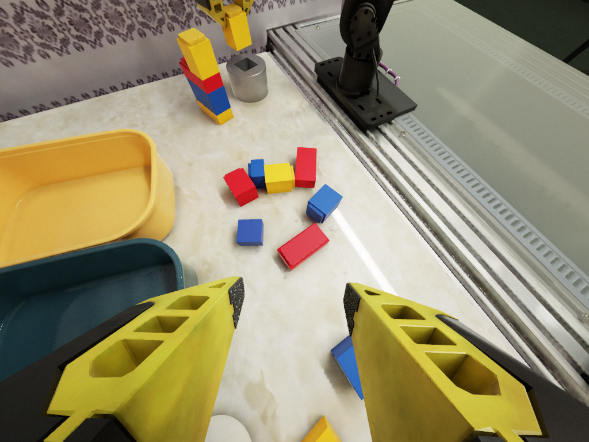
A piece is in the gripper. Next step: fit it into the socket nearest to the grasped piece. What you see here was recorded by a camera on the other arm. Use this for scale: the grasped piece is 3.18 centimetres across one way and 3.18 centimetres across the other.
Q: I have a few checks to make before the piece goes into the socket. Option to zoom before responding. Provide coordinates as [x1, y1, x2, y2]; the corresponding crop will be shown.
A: [190, 0, 300, 110]
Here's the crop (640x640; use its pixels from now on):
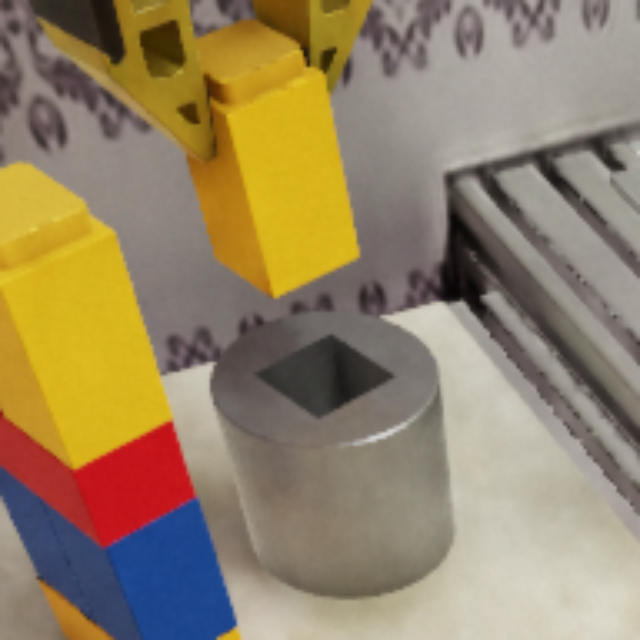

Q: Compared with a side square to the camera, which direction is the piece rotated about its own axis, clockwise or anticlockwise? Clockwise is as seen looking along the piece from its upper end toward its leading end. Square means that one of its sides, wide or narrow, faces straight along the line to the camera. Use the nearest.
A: anticlockwise

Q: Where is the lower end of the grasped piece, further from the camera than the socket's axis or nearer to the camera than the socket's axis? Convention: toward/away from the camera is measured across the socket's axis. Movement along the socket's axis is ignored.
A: further

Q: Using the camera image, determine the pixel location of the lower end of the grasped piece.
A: (287,258)

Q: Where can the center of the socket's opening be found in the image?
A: (324,375)

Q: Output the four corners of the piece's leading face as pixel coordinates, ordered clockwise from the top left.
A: (214,258), (300,218), (360,257), (273,299)

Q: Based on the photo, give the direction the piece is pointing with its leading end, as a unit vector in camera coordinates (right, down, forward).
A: [0.04, 0.39, 0.92]

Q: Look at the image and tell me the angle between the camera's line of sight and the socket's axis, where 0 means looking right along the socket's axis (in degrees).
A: 63°

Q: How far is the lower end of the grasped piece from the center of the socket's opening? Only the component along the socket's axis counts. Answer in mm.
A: 25.4 mm

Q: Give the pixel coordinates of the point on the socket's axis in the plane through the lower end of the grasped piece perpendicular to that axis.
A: (305,275)

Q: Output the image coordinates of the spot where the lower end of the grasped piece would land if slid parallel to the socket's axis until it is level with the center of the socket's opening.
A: (307,358)
